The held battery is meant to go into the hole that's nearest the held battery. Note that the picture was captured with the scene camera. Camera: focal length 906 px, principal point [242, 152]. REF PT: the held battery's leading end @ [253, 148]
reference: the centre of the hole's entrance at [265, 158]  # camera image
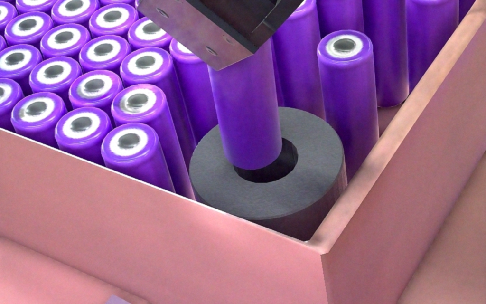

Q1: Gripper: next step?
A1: Swing the held battery's top 2° left and 6° to the far side, pivoting on its leading end. Move the held battery 3 mm right. Then slide it straight in.
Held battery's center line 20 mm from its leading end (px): [246, 104]
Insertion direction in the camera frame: [0.16, 0.70, 0.70]
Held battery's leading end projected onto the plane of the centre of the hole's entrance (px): [256, 162]
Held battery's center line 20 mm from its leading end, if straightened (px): [242, 100]
